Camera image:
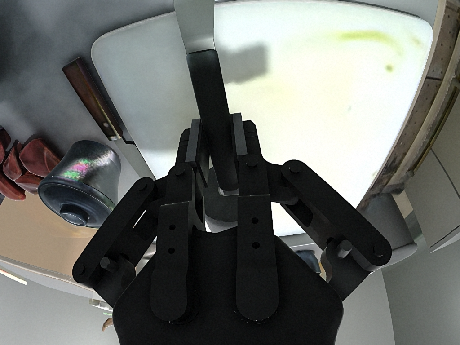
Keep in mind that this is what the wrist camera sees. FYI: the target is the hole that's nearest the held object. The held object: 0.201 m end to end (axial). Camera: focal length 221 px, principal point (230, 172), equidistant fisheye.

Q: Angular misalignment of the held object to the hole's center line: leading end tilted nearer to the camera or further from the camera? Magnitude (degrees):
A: Nearer, 4.1 degrees
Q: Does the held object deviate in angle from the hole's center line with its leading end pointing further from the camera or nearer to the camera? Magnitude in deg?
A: Nearer, 4.1 degrees
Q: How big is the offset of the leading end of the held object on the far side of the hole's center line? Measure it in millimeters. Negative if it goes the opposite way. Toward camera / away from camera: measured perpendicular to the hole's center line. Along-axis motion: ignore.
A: -8.3
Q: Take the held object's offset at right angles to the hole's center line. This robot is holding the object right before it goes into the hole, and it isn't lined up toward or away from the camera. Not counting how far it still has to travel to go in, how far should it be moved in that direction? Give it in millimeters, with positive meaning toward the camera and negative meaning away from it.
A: -8.3 mm
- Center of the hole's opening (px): (230, 188)
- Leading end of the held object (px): (230, 187)
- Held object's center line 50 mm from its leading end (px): (219, 135)
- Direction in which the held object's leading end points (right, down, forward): [0.14, 0.67, 0.73]
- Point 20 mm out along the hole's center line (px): (227, 173)
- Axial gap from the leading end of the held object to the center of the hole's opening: 13.2 mm
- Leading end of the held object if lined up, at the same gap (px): (229, 178)
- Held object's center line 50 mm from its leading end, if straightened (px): (220, 138)
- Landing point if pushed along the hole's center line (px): (232, 196)
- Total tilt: 4.2 degrees
